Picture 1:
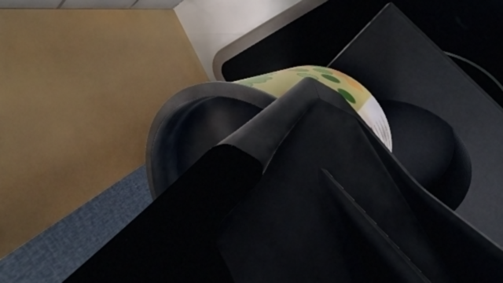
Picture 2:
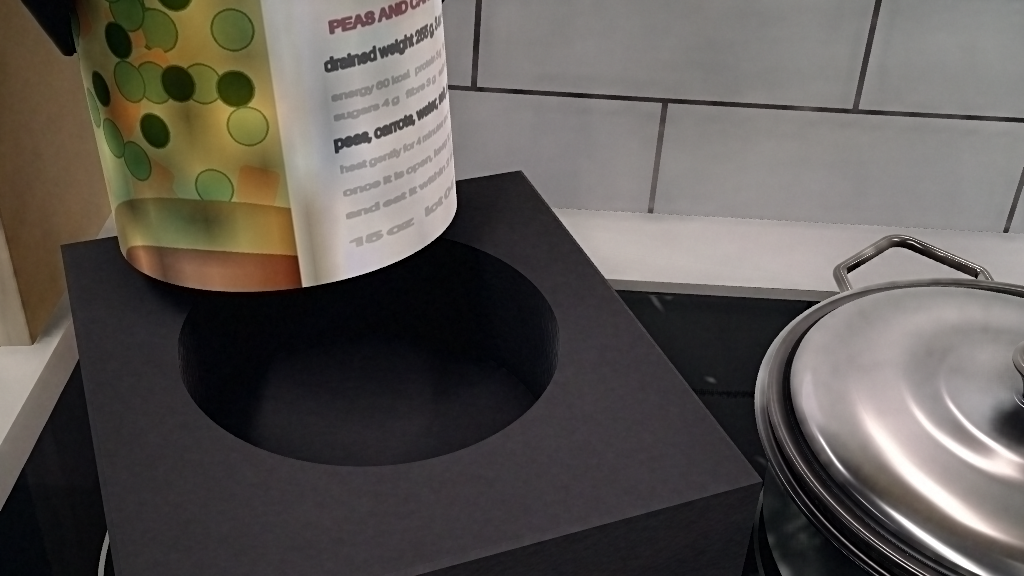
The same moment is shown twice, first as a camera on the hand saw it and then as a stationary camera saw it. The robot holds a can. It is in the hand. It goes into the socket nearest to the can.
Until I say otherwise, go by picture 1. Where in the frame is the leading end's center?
(307, 143)
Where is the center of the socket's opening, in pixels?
(372, 174)
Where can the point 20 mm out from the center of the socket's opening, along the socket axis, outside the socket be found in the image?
(372, 203)
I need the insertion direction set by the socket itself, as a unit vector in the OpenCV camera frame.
[0.39, -0.42, 0.82]
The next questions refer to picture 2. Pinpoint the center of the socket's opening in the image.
(371, 333)
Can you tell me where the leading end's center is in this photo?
(291, 215)
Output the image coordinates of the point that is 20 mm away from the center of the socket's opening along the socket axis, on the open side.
(369, 238)
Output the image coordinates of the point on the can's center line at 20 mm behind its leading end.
(276, 115)
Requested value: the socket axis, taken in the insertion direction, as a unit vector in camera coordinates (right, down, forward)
[-0.04, 0.81, 0.58]
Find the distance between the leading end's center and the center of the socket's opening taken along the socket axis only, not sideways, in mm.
7.7
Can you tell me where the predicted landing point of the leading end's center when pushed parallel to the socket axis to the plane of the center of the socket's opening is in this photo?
(293, 248)
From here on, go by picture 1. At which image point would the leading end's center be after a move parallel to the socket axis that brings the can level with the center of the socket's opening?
(310, 135)
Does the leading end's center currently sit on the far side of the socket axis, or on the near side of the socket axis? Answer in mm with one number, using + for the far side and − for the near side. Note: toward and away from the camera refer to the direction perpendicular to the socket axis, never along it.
-12.2
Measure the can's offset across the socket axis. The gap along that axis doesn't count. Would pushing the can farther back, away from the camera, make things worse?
No
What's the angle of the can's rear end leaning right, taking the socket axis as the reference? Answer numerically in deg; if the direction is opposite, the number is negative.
-8.8
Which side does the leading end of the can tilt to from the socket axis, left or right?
Right
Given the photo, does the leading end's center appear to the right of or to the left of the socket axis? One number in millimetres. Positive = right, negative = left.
-28.7
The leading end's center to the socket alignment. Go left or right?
Right
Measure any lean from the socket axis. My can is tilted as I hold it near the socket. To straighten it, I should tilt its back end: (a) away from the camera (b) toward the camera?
a
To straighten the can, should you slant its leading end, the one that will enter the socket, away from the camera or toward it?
toward
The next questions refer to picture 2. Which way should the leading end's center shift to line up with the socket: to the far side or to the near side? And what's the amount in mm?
28.1 mm to the near side
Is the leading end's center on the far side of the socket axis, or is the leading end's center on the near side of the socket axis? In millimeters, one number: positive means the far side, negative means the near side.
28.1
